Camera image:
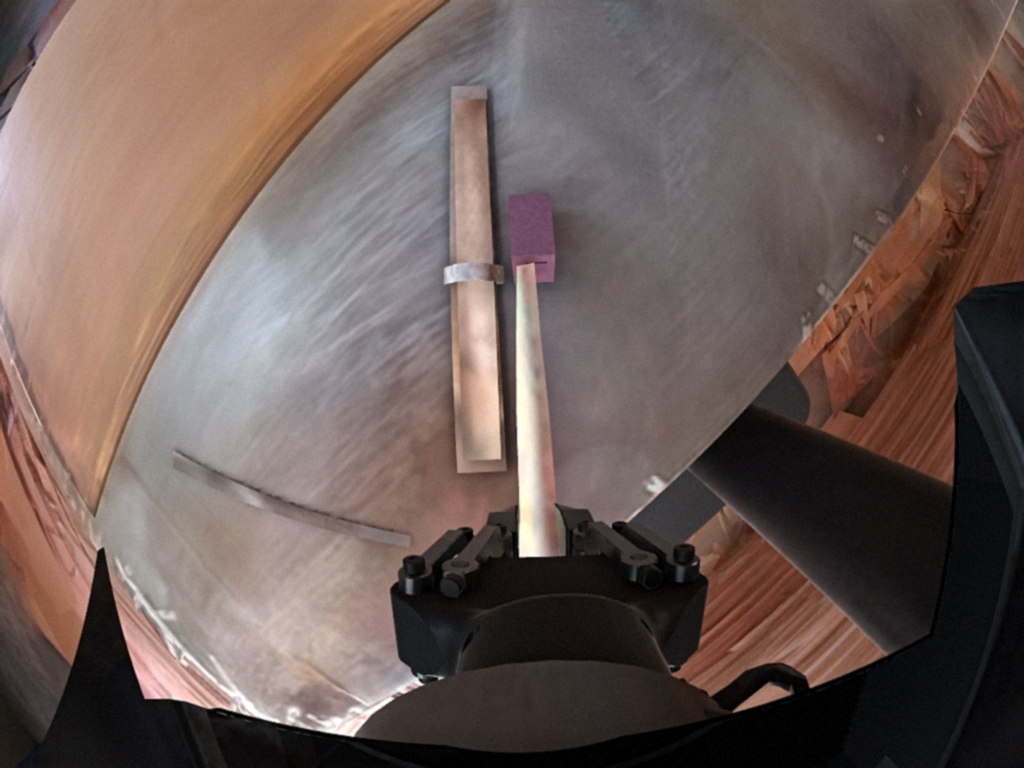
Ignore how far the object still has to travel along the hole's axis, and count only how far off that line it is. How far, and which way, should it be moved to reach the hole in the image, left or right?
7.3 mm right
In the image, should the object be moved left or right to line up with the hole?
Right
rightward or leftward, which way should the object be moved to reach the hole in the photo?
rightward
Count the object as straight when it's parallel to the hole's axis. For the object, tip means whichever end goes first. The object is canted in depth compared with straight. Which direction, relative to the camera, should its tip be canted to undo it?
Toward the camera
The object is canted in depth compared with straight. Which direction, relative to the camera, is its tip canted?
Away from the camera
